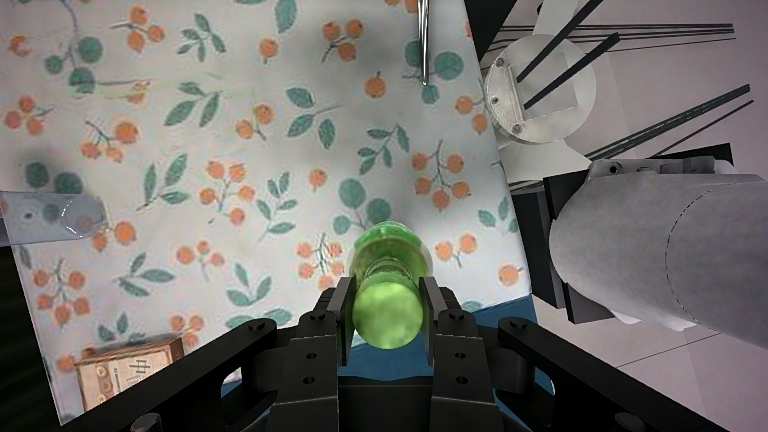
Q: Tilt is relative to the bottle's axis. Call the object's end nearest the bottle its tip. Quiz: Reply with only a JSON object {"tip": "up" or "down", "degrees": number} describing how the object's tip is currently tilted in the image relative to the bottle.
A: {"tip": "up", "degrees": 7}
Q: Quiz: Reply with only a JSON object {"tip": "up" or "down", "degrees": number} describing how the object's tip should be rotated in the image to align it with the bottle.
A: {"tip": "down", "degrees": 7}
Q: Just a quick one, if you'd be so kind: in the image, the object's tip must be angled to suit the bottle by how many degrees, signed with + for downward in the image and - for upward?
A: +7°
